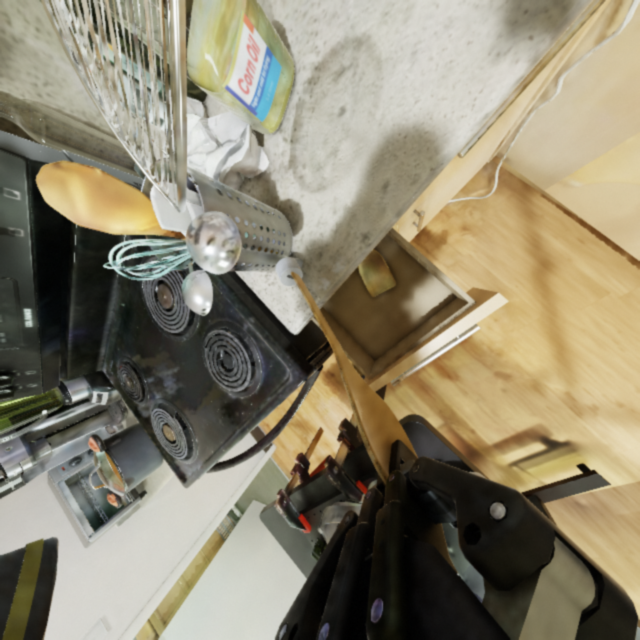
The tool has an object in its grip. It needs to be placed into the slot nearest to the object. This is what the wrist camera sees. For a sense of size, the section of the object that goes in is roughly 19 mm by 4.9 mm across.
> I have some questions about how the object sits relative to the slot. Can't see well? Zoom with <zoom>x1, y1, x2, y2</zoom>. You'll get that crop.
<zoom>260, 220, 360, 320</zoom>
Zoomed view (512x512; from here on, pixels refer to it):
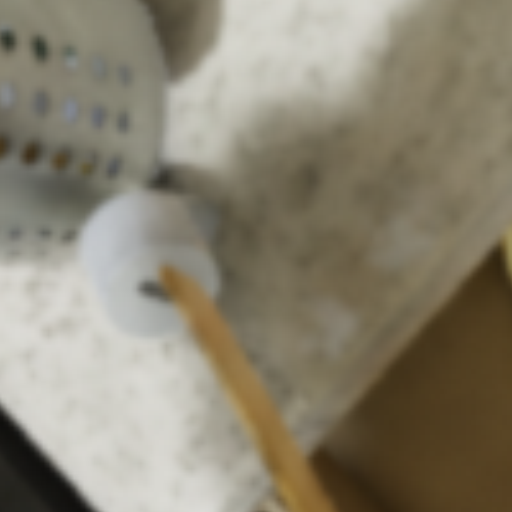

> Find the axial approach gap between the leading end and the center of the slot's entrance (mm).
8 mm

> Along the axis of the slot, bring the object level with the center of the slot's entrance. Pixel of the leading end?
[169, 259]

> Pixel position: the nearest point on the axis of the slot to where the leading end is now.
[171, 309]

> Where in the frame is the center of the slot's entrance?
[163, 293]

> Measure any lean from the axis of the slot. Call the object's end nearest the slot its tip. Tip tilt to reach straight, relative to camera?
10.7° toward the camera.

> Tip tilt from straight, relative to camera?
10.7° away from the camera.

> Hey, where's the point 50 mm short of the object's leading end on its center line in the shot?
[223, 362]

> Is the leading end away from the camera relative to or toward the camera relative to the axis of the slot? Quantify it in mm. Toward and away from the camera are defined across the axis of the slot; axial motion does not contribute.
Can't tell exactly from this view: somewhere between 17 mm toward and 7 mm toward. I'd look again from closer, or from another side.

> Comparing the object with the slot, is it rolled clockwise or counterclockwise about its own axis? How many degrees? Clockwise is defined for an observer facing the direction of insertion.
Unclear from this view: probably between 21.0 deg clockwise and 8.0 deg counterclockwise. A closer look or another angle would help.

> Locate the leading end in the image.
[177, 275]

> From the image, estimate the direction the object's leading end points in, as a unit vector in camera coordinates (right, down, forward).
[-0.35, -0.66, 0.67]
